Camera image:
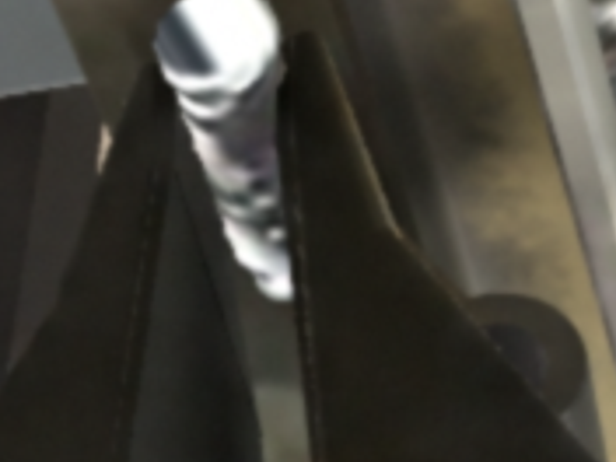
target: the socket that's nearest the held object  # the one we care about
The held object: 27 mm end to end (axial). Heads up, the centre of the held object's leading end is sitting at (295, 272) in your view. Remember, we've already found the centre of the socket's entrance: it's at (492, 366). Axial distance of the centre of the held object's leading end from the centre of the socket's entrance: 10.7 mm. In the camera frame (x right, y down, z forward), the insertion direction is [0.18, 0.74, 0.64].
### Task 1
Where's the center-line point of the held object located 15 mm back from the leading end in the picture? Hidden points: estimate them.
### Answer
(251, 142)
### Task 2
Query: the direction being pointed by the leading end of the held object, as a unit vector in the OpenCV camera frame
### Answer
[0.19, 0.74, 0.65]
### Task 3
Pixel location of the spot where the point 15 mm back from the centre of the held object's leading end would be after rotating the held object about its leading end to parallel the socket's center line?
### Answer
(253, 140)
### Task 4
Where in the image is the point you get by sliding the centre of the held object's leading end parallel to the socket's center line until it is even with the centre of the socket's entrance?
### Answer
(322, 356)
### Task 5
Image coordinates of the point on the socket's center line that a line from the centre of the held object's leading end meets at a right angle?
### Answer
(472, 280)
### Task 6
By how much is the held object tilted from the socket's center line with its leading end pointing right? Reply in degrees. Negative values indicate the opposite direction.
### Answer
1
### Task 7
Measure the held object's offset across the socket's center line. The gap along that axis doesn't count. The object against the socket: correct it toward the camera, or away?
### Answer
toward the camera
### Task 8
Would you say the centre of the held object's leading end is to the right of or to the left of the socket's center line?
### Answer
Left
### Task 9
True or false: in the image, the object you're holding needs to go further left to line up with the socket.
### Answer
False
